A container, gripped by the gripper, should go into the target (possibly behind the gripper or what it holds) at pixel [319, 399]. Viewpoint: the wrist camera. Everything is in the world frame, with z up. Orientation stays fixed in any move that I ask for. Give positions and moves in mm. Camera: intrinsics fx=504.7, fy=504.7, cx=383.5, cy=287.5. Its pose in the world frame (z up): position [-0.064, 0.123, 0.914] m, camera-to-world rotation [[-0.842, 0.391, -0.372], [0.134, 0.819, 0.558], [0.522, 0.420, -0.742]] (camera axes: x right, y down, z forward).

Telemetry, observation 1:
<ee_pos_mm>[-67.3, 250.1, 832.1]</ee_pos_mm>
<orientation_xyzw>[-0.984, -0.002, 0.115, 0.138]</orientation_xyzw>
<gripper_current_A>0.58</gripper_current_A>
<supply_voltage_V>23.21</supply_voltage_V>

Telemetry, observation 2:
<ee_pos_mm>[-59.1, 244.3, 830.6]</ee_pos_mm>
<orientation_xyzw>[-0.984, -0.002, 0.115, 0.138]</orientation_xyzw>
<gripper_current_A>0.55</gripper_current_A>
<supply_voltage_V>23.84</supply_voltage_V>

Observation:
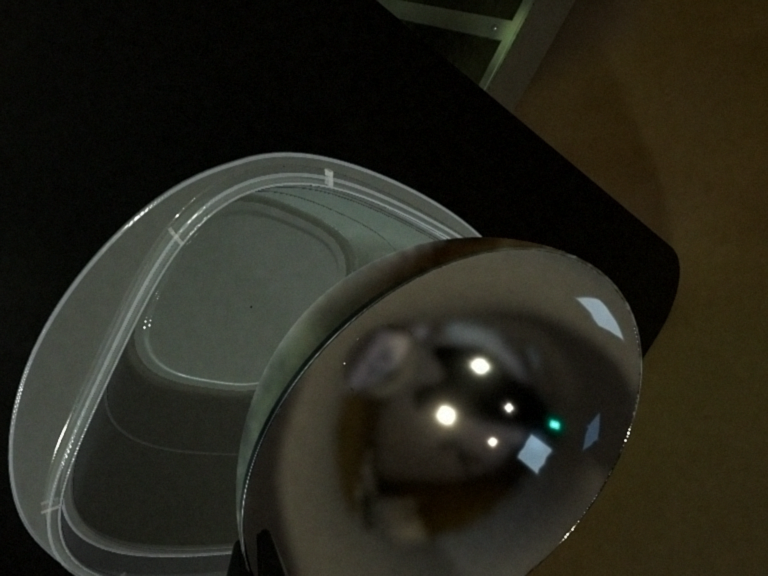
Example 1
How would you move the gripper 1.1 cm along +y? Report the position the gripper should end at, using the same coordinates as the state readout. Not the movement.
[-59.1, 255.3, 830.6]

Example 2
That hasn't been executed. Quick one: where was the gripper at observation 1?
[-67.3, 250.1, 832.1]

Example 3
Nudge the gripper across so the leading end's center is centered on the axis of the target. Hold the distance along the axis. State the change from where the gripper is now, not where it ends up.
[25.4, 6.2, 0.0]

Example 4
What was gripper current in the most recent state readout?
0.55 A
